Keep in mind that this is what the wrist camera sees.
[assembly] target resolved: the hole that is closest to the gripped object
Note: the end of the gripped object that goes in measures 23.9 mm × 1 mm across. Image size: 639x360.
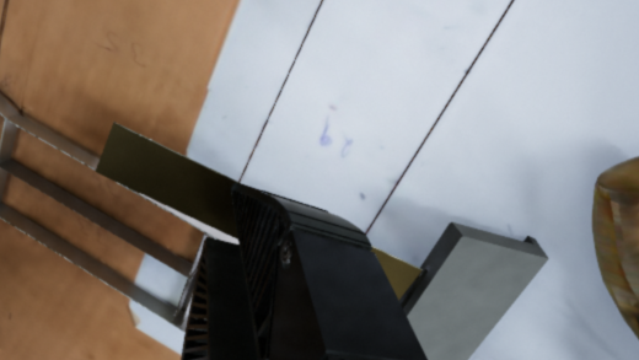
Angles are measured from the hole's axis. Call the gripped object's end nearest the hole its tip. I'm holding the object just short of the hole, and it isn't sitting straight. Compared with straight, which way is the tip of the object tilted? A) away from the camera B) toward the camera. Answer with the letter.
B
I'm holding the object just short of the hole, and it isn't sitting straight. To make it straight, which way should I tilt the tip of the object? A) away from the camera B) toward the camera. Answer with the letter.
A
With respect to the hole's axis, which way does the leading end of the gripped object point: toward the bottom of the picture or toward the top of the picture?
Down
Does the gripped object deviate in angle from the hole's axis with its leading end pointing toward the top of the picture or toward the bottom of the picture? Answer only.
Down
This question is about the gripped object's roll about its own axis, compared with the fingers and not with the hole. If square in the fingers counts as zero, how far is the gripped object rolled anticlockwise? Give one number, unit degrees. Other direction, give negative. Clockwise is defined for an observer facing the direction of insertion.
2
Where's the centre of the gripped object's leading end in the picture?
[406, 289]
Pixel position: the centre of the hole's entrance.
[411, 292]
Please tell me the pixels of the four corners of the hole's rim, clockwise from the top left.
[425, 267], [427, 271], [398, 315], [396, 311]
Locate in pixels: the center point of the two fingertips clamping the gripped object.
[249, 222]
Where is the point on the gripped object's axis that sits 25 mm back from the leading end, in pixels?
[352, 264]
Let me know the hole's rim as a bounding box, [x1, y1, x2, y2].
[396, 267, 427, 315]
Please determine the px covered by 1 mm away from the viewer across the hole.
1.7
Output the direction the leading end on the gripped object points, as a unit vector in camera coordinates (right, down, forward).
[0.89, 0.44, 0.06]
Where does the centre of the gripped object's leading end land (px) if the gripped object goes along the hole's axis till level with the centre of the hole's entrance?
[411, 290]
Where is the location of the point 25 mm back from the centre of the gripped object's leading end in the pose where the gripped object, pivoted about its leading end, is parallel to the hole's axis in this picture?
[353, 279]
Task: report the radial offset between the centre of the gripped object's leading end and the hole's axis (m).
0.0004 m
